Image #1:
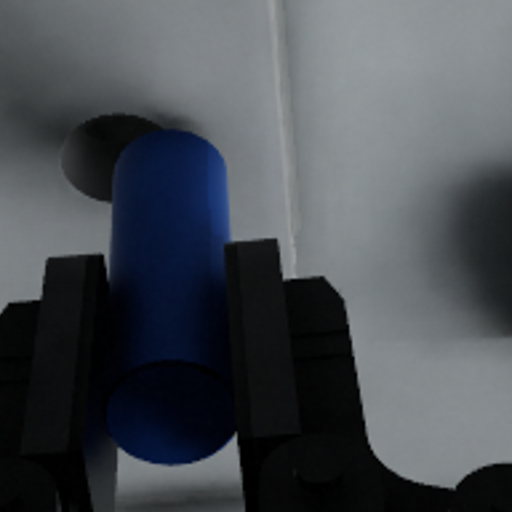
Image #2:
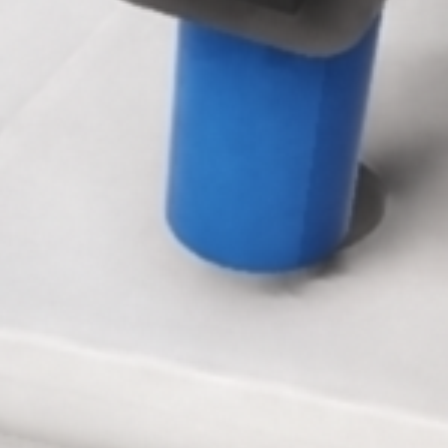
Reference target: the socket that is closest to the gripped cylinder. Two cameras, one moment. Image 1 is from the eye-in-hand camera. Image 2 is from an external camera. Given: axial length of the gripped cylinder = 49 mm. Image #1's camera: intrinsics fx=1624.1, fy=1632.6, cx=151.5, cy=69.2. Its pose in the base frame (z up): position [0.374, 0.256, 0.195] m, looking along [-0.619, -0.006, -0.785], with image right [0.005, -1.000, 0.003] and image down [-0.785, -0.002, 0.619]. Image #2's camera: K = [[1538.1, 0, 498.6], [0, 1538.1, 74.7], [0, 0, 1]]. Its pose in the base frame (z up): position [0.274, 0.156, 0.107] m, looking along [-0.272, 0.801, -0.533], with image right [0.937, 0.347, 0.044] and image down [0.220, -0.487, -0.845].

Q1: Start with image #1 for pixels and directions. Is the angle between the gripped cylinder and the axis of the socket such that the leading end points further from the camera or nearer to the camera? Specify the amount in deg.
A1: further, 8°
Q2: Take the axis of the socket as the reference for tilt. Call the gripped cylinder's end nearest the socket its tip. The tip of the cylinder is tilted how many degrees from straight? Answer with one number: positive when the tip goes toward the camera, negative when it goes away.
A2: -8°
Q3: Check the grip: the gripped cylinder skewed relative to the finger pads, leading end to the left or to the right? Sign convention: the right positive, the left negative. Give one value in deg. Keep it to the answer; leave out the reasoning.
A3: 0
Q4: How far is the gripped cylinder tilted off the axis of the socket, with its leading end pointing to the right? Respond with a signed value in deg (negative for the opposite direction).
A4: +1
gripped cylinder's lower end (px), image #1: (170, 175)
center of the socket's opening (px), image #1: (119, 160)
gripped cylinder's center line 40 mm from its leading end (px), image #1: (171, 363)
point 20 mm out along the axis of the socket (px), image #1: (117, 259)
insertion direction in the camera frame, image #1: [0.00, -0.62, 0.79]
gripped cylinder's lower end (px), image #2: (257, 215)
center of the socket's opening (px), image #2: (295, 199)
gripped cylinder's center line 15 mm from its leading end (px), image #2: (273, 76)
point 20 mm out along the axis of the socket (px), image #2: (289, 13)
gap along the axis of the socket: 3.4 mm
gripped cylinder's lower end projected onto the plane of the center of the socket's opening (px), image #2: (259, 244)
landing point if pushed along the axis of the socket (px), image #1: (170, 159)
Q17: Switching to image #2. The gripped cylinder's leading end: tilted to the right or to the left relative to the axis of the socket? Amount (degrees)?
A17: left, 7°
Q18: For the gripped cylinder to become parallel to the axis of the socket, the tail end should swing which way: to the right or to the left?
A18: left
